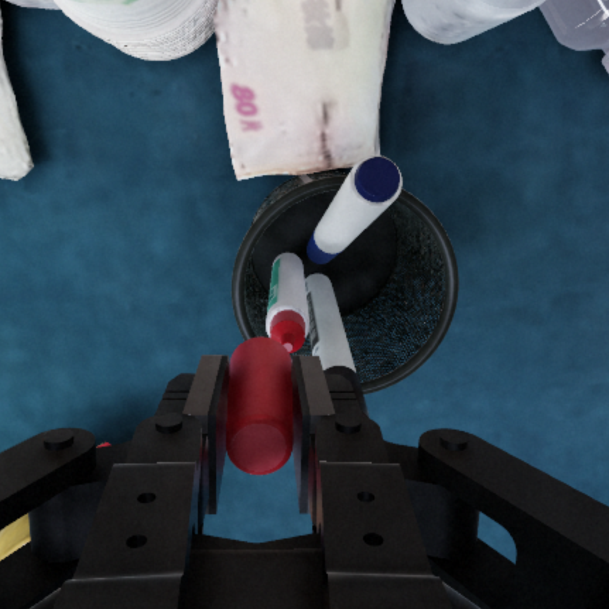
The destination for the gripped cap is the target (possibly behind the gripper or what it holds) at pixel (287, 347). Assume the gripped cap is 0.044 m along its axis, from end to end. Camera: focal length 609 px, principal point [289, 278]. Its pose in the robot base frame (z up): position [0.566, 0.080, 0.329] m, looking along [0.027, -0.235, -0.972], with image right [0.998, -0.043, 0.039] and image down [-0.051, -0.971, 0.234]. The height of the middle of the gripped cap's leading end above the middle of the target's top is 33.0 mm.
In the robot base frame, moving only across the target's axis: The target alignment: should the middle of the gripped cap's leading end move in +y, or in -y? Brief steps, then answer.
Move right ≈ 8.4 mm, along [1.00, -0.01, 0.00]
Move away from the camera ≈ 7.0 mm, along [-0.01, -1.00, 0.00]
y: 8.4 × -0.01 + 7.0 × -1.0 = -7.1 mm
=> -y
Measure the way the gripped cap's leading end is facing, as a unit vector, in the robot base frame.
[0.00, 0.02, -1.00]
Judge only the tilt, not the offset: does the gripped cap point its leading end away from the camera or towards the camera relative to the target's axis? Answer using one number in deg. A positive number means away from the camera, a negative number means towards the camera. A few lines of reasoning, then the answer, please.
Leading end at [260, 366]
30 mm back along its center line: [260, 417]
If it were straight, that would be at [260, 414]
The difference has a component of 2.6 px away from the camera
At about 3.96 px/mm, that's 2.6 / 3.96 = 0.7 mm
Its back end leans asin(0.7 / 30) = 1° that way, so its leading end points towards the camera
=> -1
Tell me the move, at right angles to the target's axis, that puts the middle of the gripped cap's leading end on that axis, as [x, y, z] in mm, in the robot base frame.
[8.4, -7.1, 0.0]
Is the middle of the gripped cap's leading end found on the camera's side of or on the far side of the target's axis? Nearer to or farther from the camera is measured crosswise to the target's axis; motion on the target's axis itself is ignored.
Camera's side
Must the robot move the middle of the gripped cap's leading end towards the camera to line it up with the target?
No
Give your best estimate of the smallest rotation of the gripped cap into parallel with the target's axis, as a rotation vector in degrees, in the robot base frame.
[-1, 0, 0]
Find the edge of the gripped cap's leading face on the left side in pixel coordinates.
[229, 367]
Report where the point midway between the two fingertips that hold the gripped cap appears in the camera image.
[260, 402]
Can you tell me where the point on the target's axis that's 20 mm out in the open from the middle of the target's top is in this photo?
[290, 370]
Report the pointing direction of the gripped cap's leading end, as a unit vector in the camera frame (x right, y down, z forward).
[-0.04, -0.26, 0.97]
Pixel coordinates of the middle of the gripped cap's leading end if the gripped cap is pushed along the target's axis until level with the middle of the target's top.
[261, 328]
